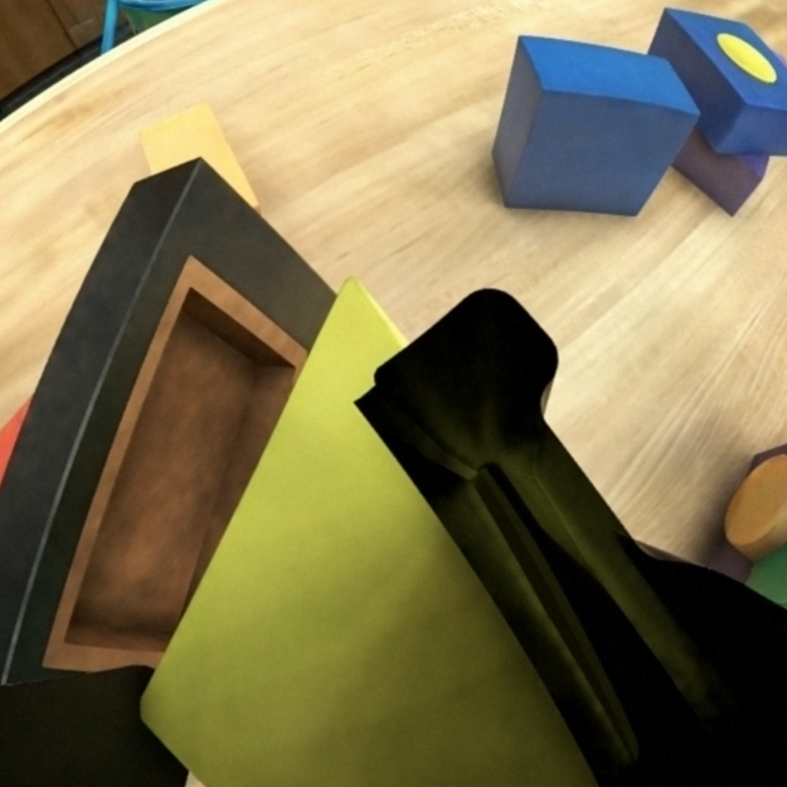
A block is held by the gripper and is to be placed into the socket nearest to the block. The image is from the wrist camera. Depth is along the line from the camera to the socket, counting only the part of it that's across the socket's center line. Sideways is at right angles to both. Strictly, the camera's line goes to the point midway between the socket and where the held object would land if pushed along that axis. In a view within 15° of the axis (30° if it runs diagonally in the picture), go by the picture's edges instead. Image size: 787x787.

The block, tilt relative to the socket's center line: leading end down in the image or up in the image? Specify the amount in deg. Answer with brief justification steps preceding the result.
Leading end at (333, 530)
50 mm back along its center line: (663, 586)
If it were straight, that would be at (659, 592)
The difference has a component of 5.8 px up in the image
At about 8.5 px/mm, that's 5.8 / 8.5 = 0.7 mm
Its back end leans asin(0.7 / 50) = 1° that way, so its leading end points down in the image
Answer: Down, 1 degree

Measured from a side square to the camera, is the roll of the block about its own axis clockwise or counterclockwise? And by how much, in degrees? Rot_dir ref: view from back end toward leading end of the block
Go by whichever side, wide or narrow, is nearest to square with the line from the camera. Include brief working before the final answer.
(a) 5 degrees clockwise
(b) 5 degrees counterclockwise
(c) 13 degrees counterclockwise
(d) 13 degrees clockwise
Across its leading end, its midline runs from (236, 732) to (404, 347)
Square to the camera, that would run from (272, 733) to (381, 324)
So it's rolled about 13° clockwise
Answer: d

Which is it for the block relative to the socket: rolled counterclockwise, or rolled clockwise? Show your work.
Across its leading end, its midline runs from (236, 732) to (404, 347)
Matched to the socket, that would run from (267, 733) to (385, 327)
So it's rolled about 11° clockwise
Answer: Clockwise

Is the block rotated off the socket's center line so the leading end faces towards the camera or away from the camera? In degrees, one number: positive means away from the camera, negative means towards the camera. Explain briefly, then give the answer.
If it were straight, the block would be seen about 60° from end-on
It's seen about 49° from end-on
Its back end leans 60 - 49 = 11° towards the camera, so its leading end points away from the camera
Answer: 11

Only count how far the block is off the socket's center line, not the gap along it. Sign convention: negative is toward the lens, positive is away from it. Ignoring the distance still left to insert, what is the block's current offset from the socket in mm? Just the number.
-3.6

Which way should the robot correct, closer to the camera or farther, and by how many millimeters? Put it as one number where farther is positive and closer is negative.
+3.6 mm
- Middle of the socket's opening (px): (197, 491)
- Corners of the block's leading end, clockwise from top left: (344, 274), (448, 403), (312, 741), (129, 712)
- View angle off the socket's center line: 44 degrees

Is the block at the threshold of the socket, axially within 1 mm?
No
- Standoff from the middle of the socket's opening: 36.1 mm
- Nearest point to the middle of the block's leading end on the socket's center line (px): (343, 533)
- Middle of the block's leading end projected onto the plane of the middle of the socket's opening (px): (185, 486)
